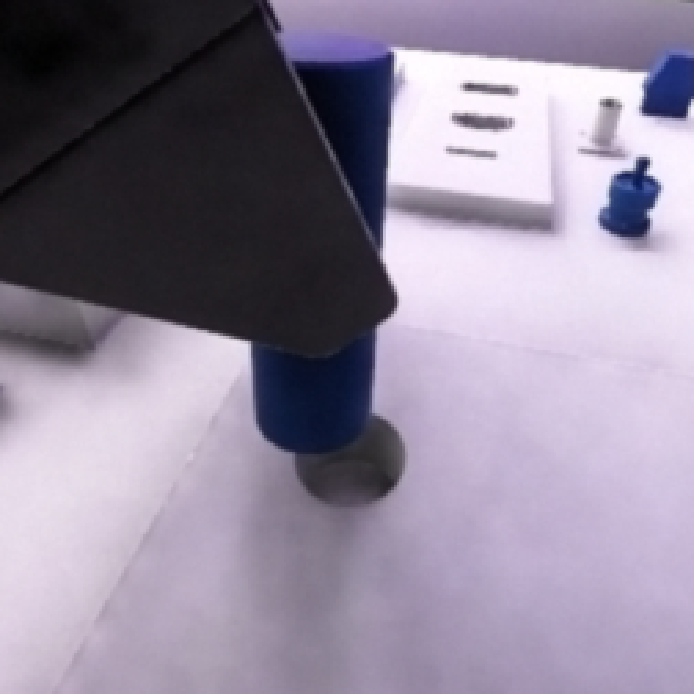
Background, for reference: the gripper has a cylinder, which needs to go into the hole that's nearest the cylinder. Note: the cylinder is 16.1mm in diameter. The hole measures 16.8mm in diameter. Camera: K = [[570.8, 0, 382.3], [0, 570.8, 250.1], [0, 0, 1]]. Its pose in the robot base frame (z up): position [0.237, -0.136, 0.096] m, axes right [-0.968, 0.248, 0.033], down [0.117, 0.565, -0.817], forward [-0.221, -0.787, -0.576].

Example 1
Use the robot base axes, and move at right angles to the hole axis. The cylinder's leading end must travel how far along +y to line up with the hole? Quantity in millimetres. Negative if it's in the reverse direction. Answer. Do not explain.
+1

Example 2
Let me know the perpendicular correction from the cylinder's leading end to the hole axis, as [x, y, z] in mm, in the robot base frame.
[-5.1, 0.7, 0.0]

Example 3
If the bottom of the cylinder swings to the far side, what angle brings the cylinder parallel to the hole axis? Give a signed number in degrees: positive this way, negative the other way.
+5

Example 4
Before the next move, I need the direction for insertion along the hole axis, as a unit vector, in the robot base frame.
[0.00, 0.00, -1.00]

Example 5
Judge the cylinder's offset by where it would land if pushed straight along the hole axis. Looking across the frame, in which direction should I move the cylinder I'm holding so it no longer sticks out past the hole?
To the right.

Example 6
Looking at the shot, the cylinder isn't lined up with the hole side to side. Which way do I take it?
Right

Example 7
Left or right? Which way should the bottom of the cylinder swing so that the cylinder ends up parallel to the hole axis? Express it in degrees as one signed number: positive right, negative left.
+2

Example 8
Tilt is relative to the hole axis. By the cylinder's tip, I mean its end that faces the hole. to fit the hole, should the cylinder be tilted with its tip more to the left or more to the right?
right

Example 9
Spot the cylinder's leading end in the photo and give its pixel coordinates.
(313, 411)

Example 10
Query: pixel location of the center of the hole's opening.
(350, 454)

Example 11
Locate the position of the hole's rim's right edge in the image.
(405, 450)

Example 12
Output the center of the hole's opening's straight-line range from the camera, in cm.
9.2 cm

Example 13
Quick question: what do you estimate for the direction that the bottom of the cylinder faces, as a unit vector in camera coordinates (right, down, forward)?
[-0.06, 0.87, 0.49]

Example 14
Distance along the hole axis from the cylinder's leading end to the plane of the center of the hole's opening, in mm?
11 mm

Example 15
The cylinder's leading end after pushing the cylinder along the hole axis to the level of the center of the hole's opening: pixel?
(316, 457)

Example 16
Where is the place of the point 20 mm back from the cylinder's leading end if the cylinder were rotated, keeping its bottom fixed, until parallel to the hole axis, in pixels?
(307, 302)
